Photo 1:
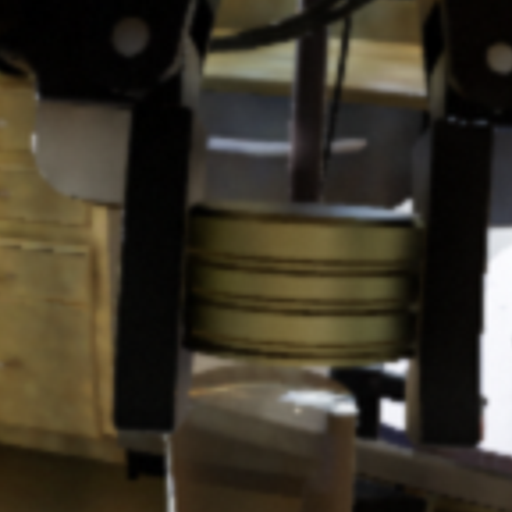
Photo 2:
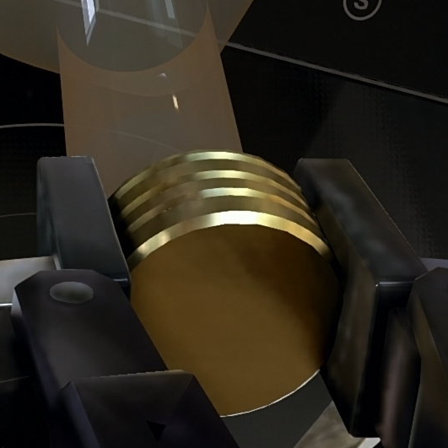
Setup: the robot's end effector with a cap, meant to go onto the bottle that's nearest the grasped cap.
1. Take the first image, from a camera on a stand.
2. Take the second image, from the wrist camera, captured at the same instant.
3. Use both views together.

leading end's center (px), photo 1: (298, 343)
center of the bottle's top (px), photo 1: (260, 404)
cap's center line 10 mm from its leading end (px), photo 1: (302, 262)
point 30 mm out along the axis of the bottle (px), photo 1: (265, 175)
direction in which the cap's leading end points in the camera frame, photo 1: [-0.07, 0.99, 0.14]
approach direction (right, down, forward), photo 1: [-0.10, 0.92, 0.37]
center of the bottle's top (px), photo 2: (159, 198)
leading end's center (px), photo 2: (201, 250)
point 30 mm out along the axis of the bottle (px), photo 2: (186, 372)
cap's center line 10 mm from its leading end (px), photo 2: (215, 293)
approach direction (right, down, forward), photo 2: [-0.04, -0.70, 0.71]
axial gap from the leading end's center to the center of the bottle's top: 9.1 mm
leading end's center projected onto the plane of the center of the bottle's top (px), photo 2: (192, 203)
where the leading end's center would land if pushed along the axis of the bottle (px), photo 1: (296, 408)
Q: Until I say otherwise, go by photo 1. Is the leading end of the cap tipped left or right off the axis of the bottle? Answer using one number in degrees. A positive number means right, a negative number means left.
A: -1
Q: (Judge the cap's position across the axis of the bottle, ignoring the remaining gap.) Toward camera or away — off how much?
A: 1.0 mm toward the camera.
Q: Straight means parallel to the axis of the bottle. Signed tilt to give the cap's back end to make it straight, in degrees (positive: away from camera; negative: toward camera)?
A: -14°
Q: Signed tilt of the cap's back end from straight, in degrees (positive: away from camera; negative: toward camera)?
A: +14°
